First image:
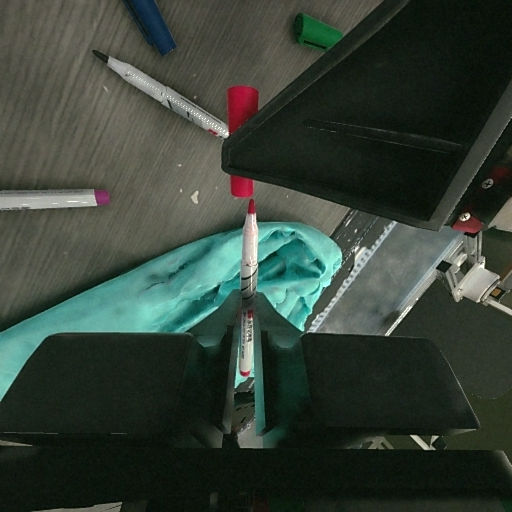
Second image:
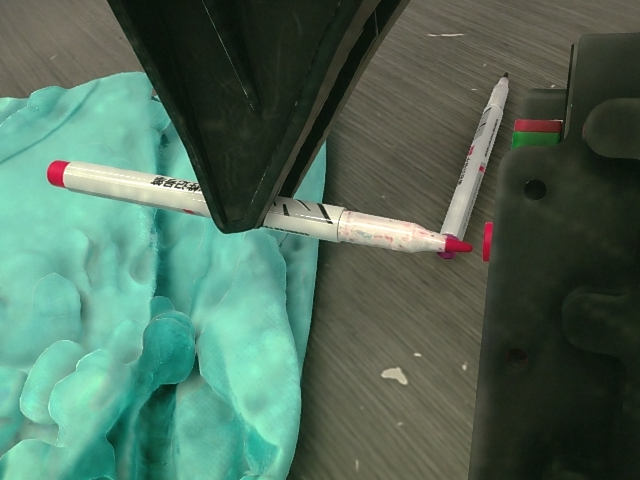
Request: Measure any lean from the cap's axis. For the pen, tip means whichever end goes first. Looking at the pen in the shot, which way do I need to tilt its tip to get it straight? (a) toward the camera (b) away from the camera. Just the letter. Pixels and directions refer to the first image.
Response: a
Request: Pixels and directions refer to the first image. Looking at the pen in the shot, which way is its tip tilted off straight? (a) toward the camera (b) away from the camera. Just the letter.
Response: b
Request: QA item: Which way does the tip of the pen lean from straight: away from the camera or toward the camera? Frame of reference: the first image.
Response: The tip leans 5.5° away from the camera.
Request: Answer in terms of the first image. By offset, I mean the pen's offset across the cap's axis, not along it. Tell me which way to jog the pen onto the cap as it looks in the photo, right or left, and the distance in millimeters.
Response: Left, 4.9 millimeters
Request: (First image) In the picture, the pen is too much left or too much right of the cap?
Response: Too much right
